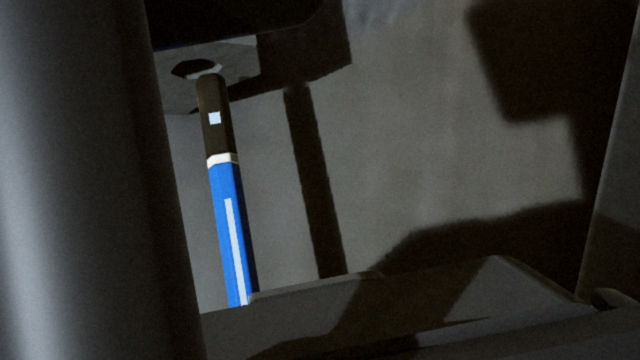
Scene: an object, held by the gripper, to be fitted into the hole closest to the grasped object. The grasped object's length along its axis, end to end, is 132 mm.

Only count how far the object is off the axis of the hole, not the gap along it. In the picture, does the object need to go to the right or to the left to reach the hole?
It needs to go to the left.
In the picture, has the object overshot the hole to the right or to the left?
It has overshot to the right.
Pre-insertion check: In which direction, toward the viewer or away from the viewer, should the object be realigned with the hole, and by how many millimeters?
Away from the viewer, 1.7 mm
